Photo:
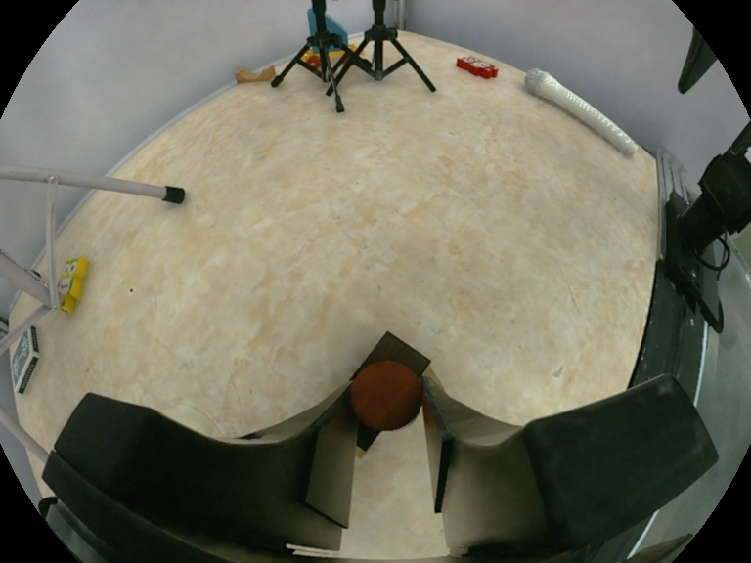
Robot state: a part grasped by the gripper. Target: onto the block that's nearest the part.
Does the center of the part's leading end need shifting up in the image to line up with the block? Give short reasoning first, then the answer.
Leading end at (391, 403), block at (376, 390)
Gap along the axis ≈ 4.1 mm
Pushed straight on, it lands at (391, 403)
Its miss has a component of 13.3 px down in the image
Scale that way ≈ 1.88 px/mm
Offset = 13.3 / 1.88 = 7.1 mm
Answer: Yes
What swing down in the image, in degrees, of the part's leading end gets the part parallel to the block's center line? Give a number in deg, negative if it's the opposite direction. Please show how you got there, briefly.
Leading end at (391, 403)
20 mm back along its center line: (388, 398)
If it were straight, that would be at (393, 402)
The difference has a component of 4.5 px up in the image
At about 2.24 px/mm, that's 4.5 / 2.24 = 2.0 mm
Its upper end leans asin(2.0 / 20) = 6° that way, so its leading end points down in the image
Answer: -6
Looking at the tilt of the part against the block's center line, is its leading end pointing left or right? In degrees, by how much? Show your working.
Leading end at (391, 403)
20 mm back along its center line: (388, 398)
If it were straight, that would be at (393, 402)
The difference has a component of 5.8 px left
At about 2.3 px/mm, that's 5.8 / 2.3 = 2.5 mm
Its upper end leans asin(2.5 / 20) = 7° that way, so its leading end points right
Answer: Right, 7°
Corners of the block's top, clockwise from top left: (387, 329), (432, 360), (365, 452), (318, 417)
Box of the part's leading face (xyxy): [362, 375, 421, 432]
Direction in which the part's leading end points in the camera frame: [0.13, 0.52, 0.85]
